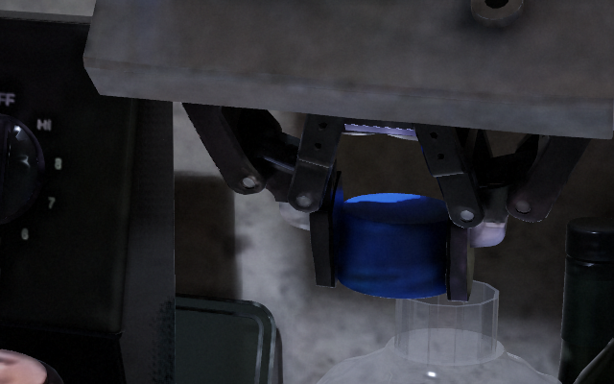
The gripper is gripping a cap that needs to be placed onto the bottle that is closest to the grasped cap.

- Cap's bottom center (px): [397, 281]
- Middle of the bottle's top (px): [447, 291]
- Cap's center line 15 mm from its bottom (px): [399, 239]
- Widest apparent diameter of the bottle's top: 102 px
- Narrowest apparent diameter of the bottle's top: 29 px
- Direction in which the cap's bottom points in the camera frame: [-0.03, 0.97, 0.26]
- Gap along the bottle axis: 5 mm
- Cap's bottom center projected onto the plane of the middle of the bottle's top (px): [396, 295]
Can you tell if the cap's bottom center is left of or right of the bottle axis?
Left
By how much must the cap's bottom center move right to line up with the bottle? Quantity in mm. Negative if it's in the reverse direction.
+18
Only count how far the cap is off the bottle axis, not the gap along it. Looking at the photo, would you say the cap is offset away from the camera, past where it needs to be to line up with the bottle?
No
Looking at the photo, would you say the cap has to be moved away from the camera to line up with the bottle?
Yes
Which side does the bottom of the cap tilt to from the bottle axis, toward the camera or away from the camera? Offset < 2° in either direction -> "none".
none
